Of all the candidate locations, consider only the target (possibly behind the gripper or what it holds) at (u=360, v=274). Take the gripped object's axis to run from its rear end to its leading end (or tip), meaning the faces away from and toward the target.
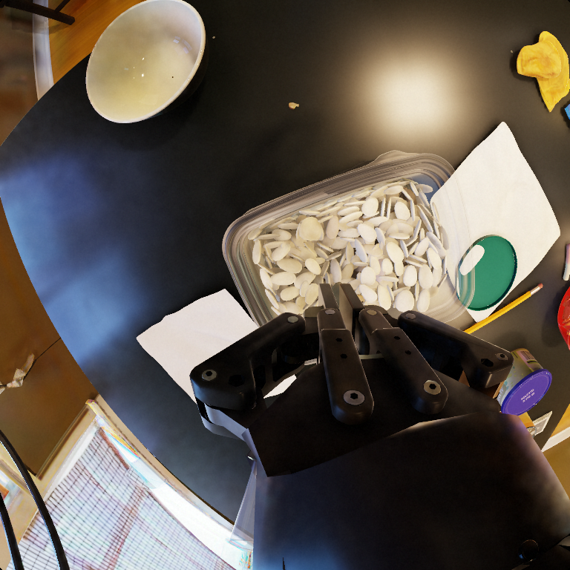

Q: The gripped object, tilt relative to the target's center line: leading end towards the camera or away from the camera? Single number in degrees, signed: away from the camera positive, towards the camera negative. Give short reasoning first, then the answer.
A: Leading end at [336, 297]
10 mm back along its center line: [340, 301]
If it were straight, that would be at [337, 305]
The difference has a component of 2.0 px towards the camera
At about 1.46 px/mm, that's 2.0 / 1.46 = 1.4 mm
Its rear end leans asin(1.4 / 10) = 8° that way, so its leading end points away from the camera
Final answer: 8

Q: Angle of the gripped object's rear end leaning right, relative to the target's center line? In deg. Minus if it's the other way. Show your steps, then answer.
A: Leading end at [336, 297]
10 mm back along its center line: [340, 301]
If it were straight, that would be at [337, 305]
The difference has a component of 3.9 px right
At about 1.66 px/mm, that's 3.9 / 1.66 = 2.3 mm
Its rear end leans asin(2.3 / 10) = 13° that way, so its leading end points left
Final answer: 13

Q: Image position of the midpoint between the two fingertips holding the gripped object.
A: [336, 298]

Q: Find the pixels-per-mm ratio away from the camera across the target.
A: 1.2

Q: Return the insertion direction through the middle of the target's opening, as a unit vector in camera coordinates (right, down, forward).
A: [0.09, -0.42, 0.90]

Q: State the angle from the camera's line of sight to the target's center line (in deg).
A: 25°

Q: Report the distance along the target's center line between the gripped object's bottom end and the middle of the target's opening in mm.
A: 31.9 mm

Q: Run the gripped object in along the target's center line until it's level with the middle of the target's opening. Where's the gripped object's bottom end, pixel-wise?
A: [333, 277]

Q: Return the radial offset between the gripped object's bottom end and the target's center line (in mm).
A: 20.7 mm

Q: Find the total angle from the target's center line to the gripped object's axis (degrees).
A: 16°
